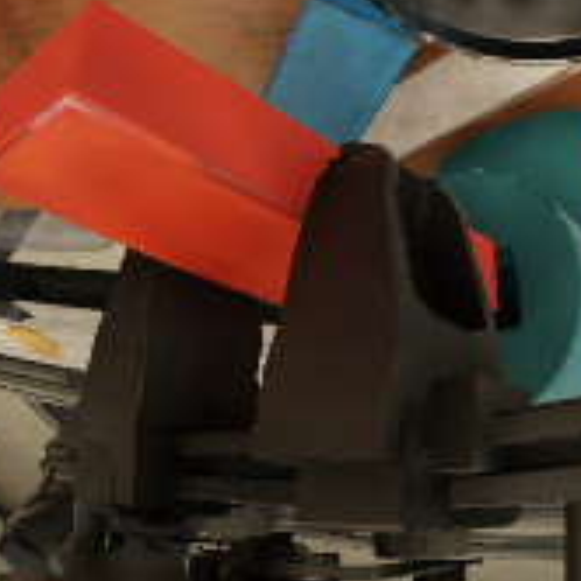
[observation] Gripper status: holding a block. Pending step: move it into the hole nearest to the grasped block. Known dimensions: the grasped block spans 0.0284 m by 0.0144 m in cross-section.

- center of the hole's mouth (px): (448, 301)
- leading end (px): (434, 293)
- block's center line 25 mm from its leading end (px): (355, 258)
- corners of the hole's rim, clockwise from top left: (383, 277), (513, 244), (522, 326), (386, 352)
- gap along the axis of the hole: 7 mm
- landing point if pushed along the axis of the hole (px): (449, 300)
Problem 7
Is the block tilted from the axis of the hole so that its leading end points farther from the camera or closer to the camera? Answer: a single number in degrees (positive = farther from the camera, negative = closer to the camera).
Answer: -6.0
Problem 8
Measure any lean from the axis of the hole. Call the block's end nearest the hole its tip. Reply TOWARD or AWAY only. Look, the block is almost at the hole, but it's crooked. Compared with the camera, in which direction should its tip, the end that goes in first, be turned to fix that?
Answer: AWAY
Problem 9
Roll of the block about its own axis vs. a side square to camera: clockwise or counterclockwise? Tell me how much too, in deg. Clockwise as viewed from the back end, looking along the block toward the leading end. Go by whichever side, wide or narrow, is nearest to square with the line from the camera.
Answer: 33.1° counterclockwise
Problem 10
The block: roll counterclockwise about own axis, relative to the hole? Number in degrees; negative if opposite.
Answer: 0.7
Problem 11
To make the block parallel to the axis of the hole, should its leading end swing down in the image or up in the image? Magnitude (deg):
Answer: 1.3° up
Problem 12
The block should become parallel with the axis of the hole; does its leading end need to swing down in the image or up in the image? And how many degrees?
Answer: 1.3° up
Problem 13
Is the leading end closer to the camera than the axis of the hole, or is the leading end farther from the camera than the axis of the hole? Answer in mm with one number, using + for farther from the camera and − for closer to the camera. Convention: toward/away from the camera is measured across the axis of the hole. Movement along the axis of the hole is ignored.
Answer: 0
